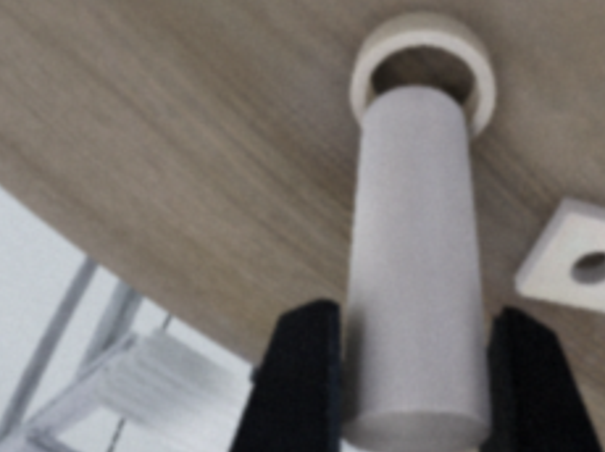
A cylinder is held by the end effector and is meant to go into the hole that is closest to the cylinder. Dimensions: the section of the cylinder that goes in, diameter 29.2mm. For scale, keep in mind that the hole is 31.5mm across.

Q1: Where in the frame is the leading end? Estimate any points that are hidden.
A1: (414,126)

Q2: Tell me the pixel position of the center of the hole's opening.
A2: (423,98)

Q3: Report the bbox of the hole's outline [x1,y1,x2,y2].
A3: [365, 45, 481, 147]

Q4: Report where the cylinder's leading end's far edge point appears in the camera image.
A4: (413,162)

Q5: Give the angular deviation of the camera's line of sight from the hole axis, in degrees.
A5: 29 degrees

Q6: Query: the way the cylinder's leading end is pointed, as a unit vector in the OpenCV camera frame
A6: [-0.01, -0.65, 0.76]

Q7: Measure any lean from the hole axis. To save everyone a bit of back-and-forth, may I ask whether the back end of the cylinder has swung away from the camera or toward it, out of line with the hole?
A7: Away

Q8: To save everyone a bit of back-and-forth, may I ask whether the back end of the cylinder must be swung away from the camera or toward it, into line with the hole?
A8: Toward

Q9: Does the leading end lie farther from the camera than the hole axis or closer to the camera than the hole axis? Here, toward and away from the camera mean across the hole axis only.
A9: farther

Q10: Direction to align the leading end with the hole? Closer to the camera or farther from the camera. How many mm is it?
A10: closer, 8 mm
